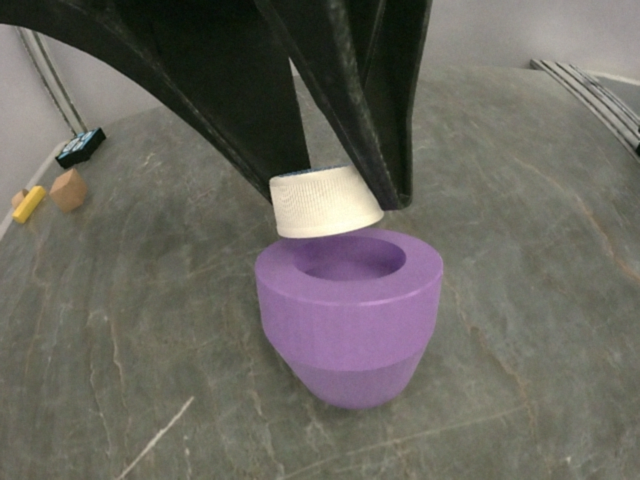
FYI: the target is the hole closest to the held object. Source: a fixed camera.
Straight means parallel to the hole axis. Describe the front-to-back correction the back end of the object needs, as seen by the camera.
Leaning toward the camera
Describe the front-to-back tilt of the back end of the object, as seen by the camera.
Leaning away from the camera
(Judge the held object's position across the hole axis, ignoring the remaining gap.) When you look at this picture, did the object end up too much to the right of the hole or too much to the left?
left
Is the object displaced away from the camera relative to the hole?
Yes
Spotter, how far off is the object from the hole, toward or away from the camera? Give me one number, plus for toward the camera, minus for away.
-3.2 mm
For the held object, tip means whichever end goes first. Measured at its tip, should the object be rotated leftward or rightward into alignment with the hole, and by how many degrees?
Leftward, 8.0°
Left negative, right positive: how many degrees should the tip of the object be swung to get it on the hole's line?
-8.0°
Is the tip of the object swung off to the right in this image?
Yes.
